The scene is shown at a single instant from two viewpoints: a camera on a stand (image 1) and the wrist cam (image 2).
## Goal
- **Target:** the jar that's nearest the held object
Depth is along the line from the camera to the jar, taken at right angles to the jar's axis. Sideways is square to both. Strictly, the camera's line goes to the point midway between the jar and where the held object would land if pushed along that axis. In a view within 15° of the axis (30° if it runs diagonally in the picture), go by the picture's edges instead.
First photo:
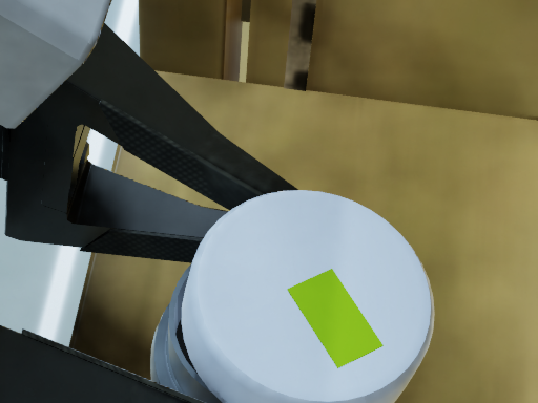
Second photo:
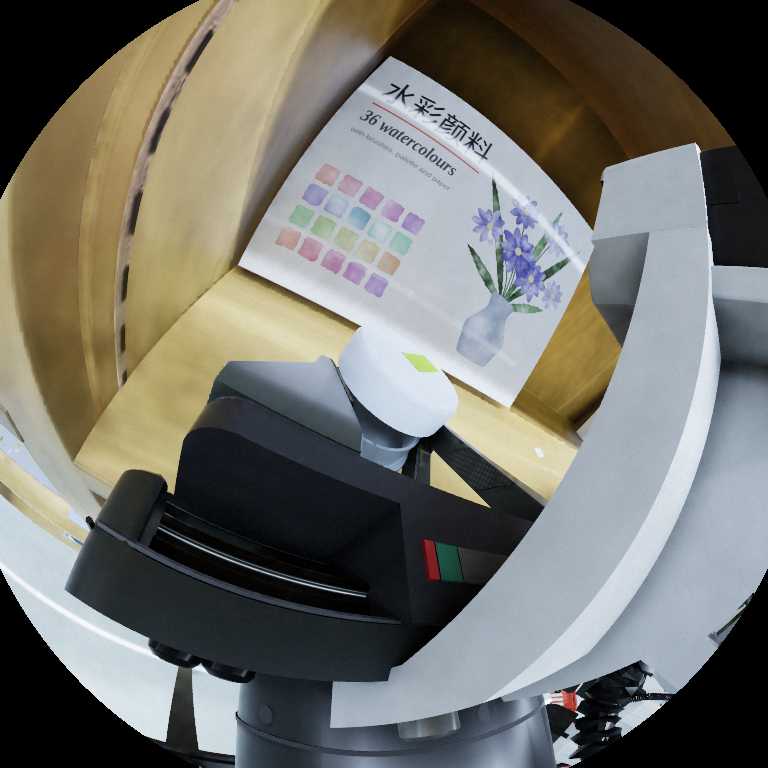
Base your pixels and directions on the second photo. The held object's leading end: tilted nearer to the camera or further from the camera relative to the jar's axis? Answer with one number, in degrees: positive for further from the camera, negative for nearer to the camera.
-8

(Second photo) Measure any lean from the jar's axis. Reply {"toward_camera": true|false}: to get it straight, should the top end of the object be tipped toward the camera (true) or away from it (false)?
{"toward_camera": true}

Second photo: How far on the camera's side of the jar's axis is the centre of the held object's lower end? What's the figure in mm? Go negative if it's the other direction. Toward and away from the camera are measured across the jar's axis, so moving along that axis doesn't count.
-6.2

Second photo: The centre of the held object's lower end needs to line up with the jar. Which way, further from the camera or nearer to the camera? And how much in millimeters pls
Nearer, 6.2 mm
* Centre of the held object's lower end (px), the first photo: (300, 325)
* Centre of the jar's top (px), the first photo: (273, 318)
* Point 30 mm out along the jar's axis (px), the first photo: (283, 230)
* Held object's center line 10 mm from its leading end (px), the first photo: (310, 301)
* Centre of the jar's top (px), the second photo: (378, 403)
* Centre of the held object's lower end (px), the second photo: (389, 390)
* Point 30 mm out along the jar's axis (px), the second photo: (429, 345)
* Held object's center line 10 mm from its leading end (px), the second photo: (405, 371)
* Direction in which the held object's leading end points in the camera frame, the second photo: [-0.58, 0.70, 0.42]
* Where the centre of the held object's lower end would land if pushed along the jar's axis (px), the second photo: (384, 395)
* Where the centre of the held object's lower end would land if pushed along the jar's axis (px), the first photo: (299, 334)
